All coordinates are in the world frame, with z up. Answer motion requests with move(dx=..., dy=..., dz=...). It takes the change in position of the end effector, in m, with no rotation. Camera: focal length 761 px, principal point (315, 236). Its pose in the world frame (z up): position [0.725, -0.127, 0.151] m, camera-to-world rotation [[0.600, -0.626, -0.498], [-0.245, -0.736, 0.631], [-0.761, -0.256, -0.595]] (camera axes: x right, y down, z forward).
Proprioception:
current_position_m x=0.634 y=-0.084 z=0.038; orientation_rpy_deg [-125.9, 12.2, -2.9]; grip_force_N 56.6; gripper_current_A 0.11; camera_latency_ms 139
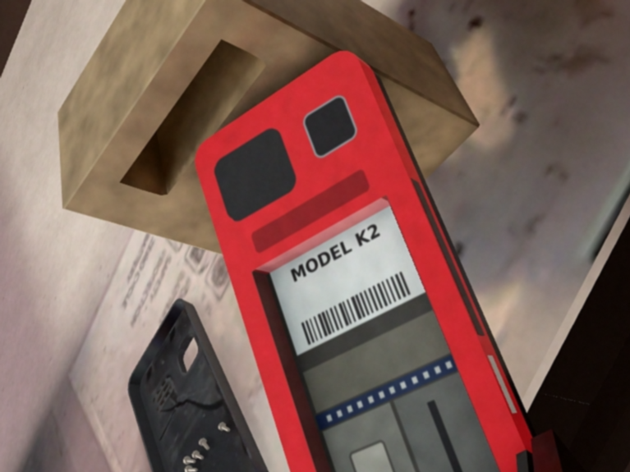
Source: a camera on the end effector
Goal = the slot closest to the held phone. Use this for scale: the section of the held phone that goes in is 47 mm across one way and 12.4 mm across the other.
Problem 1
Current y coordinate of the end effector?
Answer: -0.084 m

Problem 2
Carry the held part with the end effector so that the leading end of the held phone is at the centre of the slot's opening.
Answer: move(dx=-0.018, dy=0.006, dz=0.013)
